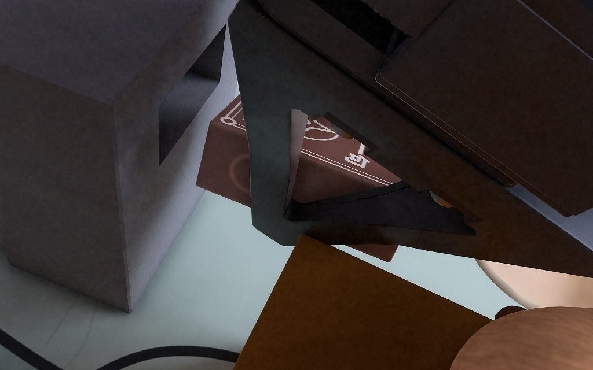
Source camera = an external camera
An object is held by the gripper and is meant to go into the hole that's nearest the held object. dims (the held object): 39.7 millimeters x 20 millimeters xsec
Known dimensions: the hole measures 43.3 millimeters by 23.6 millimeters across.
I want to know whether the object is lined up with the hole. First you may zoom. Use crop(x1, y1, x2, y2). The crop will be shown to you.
crop(30, 0, 380, 350)
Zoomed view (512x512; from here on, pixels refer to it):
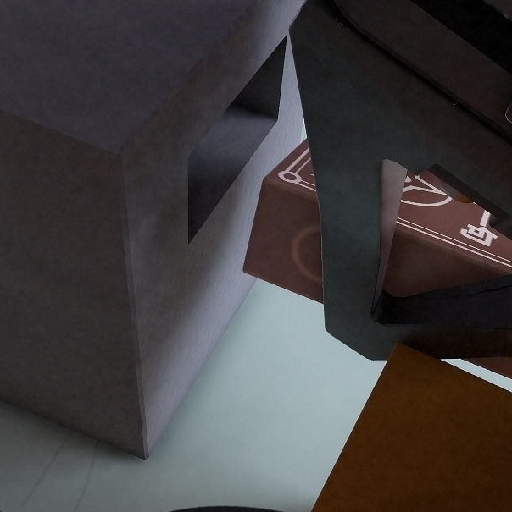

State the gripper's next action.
Twist the object 18° counterclockwise, as seen from its rear end. Move the object 5.4 mm toward the top of the picture and 5.0 mm to the far side. Then push it straight in.

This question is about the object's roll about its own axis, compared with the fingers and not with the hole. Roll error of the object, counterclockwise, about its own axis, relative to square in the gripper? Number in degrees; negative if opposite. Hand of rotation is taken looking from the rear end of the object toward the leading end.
-21

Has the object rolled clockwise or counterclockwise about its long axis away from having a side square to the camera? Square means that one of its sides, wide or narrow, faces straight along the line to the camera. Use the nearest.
counterclockwise
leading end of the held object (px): (291, 185)
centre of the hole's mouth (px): (239, 136)
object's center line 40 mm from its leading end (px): (482, 259)
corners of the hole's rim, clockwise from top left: (287, 33), (277, 120), (188, 245), (187, 157)
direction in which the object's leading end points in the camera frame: [-0.93, -0.37, 0.07]
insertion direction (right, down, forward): [-0.93, -0.36, 0.06]
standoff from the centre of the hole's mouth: 14.5 mm
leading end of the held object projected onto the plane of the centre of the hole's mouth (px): (222, 158)
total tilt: 0°
